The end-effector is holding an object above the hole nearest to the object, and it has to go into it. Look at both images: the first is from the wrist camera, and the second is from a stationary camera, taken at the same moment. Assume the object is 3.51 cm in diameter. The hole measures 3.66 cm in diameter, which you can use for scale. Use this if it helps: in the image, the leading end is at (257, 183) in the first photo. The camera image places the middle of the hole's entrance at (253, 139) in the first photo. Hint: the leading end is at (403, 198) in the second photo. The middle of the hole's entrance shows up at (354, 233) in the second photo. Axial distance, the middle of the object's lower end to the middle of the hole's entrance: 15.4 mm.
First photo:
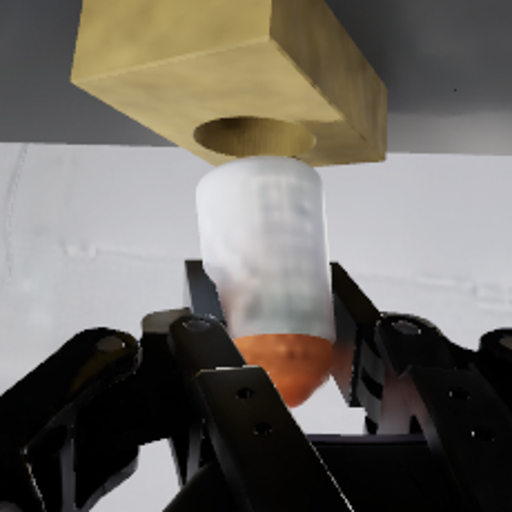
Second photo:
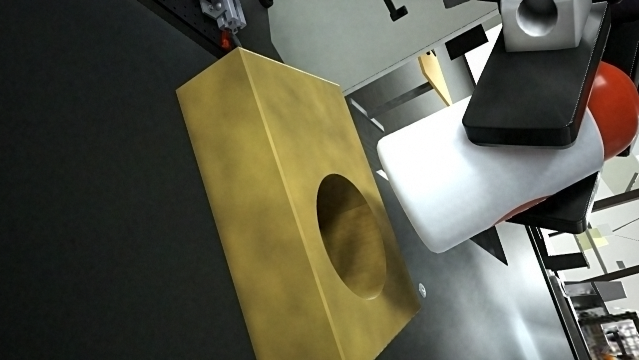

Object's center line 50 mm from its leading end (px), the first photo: (274, 363)
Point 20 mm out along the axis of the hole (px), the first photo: (248, 204)
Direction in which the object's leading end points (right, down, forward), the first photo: [0.00, -0.89, 0.46]
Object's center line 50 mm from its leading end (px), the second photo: (583, 108)
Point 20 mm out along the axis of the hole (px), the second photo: (419, 211)
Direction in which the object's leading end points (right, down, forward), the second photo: [-0.86, 0.46, 0.24]
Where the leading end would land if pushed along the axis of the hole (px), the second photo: (356, 215)
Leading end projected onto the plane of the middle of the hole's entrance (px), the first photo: (261, 132)
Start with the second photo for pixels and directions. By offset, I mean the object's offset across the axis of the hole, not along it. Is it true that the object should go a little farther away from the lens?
No
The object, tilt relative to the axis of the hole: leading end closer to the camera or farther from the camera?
Closer
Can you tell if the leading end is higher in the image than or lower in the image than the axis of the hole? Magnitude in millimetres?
Higher, 4.7 mm
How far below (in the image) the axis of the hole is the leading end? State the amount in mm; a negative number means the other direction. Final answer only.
-4.7
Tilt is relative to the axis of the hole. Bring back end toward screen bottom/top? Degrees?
Toward screen bottom, 7°
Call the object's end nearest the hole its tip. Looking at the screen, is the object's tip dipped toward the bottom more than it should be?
Yes
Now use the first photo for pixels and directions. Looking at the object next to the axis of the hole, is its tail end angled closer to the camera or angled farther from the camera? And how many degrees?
Closer, 12 degrees
